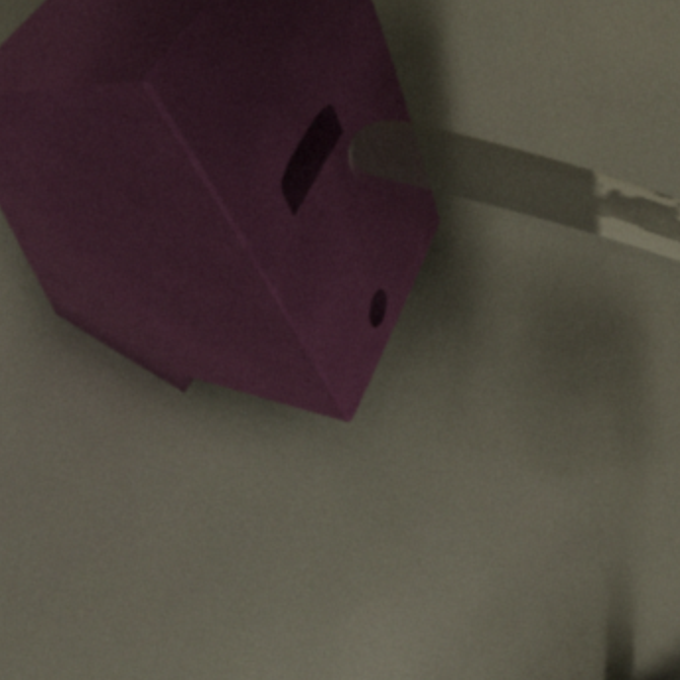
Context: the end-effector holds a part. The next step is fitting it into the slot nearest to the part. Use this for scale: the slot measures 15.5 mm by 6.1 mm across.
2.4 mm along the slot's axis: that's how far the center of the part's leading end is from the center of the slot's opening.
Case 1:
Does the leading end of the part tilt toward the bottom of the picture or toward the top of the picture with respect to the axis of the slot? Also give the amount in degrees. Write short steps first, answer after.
Leading end at (353, 141)
30 mm back along its center line: (583, 208)
If it were straight, that would be at (588, 164)
The difference has a component of 44.6 px toward the bottom of the picture
At about 8.64 px/mm, that's 44.6 / 8.64 = 5.2 mm
Its back end leans asin(5.2 / 30) = 10° that way, so its leading end points toward the top of the picture
=> up, 10°
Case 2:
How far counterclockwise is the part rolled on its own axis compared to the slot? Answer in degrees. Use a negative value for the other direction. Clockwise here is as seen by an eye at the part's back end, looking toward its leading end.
-9
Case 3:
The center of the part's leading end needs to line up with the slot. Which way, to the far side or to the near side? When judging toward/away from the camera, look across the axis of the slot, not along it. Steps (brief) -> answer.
Leading end at (353, 141), slot at (312, 154)
Gap along the axis ≈ 2.4 mm
Pushed straight in, it lands at (337, 140)
Its miss has a component of 24.6 px to the far side
Scale that way ≈ 3.95 px/mm
Offset = 24.6 / 3.95 = 6.2 mm
=> near side
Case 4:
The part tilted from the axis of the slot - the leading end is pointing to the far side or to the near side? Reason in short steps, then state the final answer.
If it were straight, the part would be seen about 62° from end-on
It's seen about 70° from end-on
Its back end leans 70 - 62 = 8° to the far side, so its leading end points to the near side
=> near side
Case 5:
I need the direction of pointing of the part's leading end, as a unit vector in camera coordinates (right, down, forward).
[-0.86, -0.34, 0.38]
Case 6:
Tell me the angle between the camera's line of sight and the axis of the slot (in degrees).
59°
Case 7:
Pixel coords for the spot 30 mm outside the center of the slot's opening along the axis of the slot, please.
(556, 177)
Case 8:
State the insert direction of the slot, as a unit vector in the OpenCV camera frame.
[-0.81, -0.21, 0.54]
